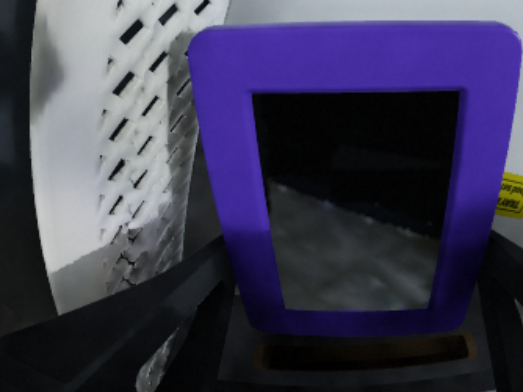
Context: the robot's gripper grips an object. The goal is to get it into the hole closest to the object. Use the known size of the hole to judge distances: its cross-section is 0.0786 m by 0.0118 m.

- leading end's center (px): [356, 330]
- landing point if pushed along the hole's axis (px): [357, 353]

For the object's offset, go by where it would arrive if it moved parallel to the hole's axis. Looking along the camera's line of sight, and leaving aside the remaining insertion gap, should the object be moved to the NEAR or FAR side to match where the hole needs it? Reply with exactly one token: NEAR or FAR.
NEAR

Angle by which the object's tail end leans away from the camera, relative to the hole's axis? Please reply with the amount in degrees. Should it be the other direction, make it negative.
-1

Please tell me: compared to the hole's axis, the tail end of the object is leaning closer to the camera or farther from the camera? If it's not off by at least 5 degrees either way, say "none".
none

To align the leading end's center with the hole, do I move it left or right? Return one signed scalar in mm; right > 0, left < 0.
3.1
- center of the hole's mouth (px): [365, 356]
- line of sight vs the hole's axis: 30 degrees
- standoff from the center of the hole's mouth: 17.3 mm

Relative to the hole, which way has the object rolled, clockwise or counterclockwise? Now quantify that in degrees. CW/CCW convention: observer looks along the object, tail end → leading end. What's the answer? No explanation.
clockwise, 2 degrees
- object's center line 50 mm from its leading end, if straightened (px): [353, 228]
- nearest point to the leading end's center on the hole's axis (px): [365, 333]

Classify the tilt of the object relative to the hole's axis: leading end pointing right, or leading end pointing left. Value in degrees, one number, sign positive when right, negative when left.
-1
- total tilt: 2 degrees
